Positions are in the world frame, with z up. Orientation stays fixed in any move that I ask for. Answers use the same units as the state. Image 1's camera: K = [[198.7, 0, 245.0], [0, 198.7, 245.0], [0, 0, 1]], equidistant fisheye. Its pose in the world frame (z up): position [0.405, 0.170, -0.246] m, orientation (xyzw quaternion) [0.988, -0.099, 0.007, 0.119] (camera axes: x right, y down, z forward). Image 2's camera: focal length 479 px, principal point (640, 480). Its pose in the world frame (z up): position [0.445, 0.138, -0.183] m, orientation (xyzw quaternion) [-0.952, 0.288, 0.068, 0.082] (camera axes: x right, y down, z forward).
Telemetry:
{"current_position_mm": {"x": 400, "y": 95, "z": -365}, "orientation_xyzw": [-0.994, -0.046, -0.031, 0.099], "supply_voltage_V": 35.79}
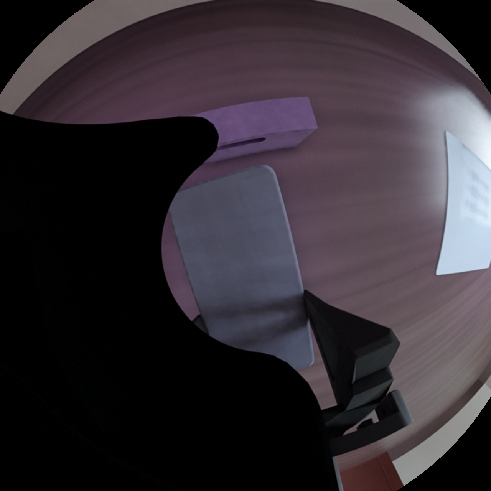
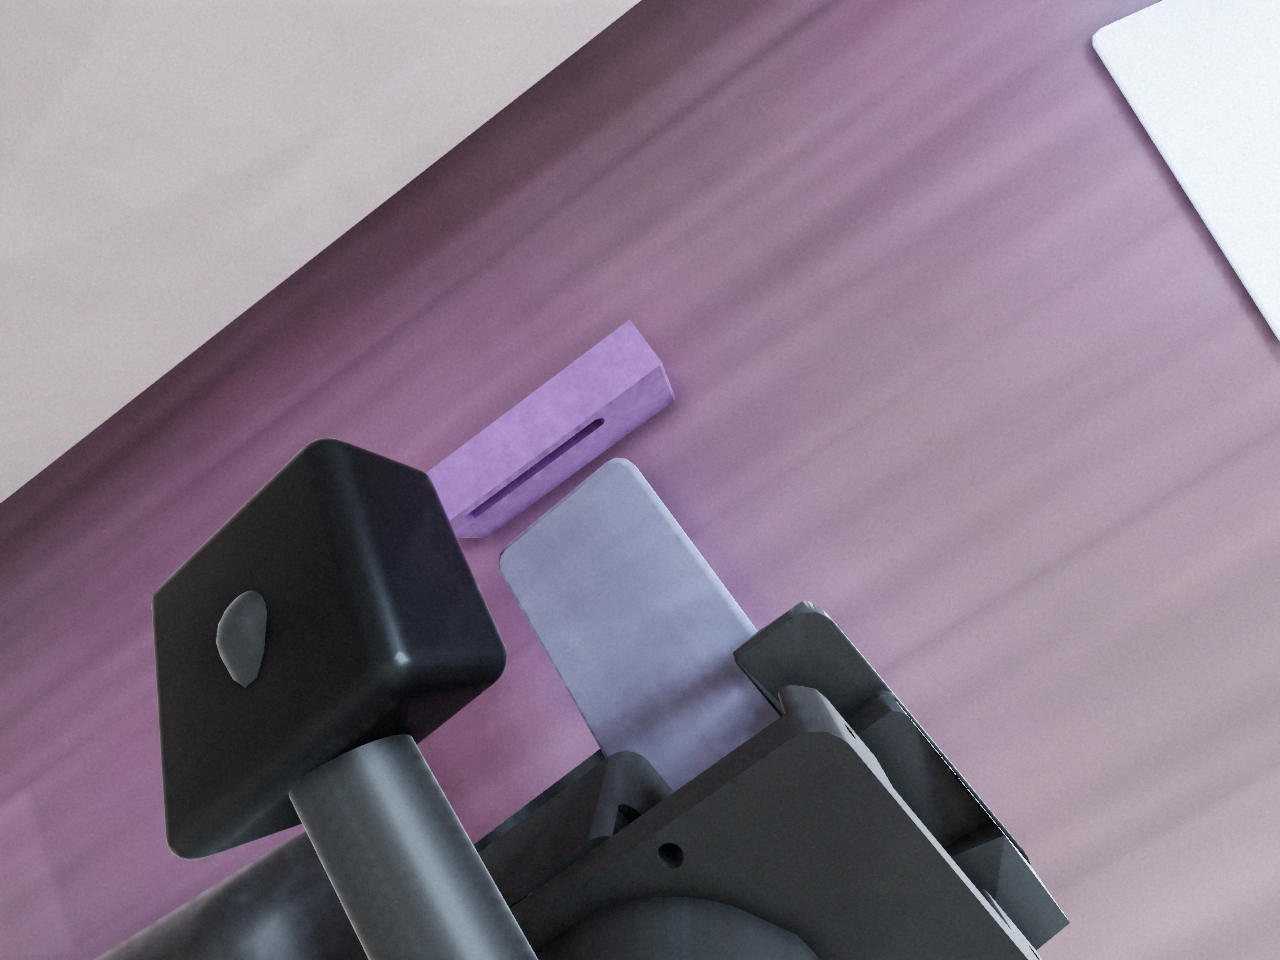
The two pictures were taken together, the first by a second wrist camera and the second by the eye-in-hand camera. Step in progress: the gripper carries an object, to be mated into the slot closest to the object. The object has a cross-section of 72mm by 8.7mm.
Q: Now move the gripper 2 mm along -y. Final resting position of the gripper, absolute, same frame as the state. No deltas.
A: {"x": 400, "y": 93, "z": -365}
